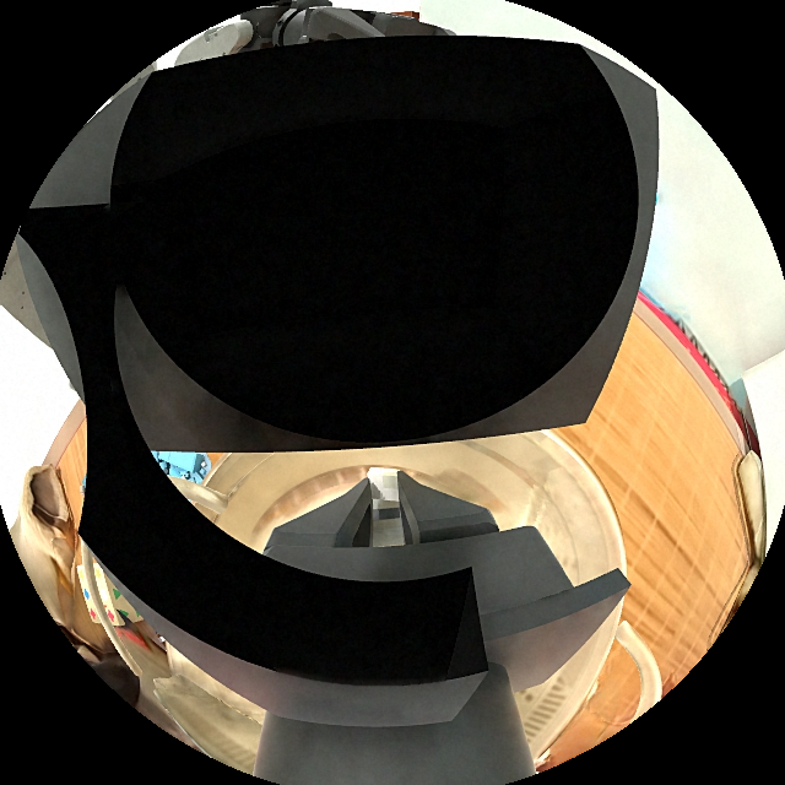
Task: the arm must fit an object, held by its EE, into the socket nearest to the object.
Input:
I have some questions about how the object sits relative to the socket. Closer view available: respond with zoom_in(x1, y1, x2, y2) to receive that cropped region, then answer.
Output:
zoom_in(330, 440, 460, 570)
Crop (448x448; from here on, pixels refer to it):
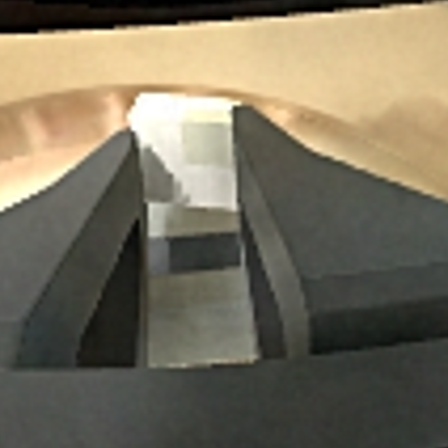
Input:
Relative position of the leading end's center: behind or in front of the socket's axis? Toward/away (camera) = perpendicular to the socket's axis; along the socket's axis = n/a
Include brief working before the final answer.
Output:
Leading end at (194, 193), socket at (196, 252)
Gap along the axis ≈ 17.5 mm
Pushed straight in, it lands at (203, 282)
Its miss has a component of 30.3 px toward the viewer
Scale that way ≈ 3.7 px/mm
Offset = 30.3 / 3.7 = 8.2 mm
Final answer: In front
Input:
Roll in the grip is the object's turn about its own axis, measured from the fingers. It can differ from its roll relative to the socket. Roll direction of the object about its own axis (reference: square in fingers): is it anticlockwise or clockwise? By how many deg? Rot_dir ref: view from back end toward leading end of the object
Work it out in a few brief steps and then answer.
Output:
Across its leading end, its midline runs from (145, 188) to (243, 197)
Square in the fingers, that would run from (143, 196) to (244, 189)
So it's rolled about 16° clockwise
Final answer: Clockwise, 16°
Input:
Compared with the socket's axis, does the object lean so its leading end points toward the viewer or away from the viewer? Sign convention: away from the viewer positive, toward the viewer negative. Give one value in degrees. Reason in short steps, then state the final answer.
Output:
If it were straight, the object would be seen about 57° from end-on
It's seen about 54° from end-on
Its back end leans 57 - 54 = 3° toward the viewer, so its leading end points away from the viewer
Final answer: 3
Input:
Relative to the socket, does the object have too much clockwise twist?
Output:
Yes.
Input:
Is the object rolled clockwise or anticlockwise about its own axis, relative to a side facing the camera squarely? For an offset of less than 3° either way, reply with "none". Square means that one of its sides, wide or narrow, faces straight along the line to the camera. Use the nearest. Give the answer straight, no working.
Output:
Clockwise
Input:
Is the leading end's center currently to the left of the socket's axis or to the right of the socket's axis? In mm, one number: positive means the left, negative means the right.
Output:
-0.6
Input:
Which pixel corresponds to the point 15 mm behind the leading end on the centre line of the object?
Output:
(185, 108)
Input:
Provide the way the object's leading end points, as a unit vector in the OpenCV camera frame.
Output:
[0.07, 0.96, 0.26]
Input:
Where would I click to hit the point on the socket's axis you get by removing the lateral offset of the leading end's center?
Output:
(187, 165)
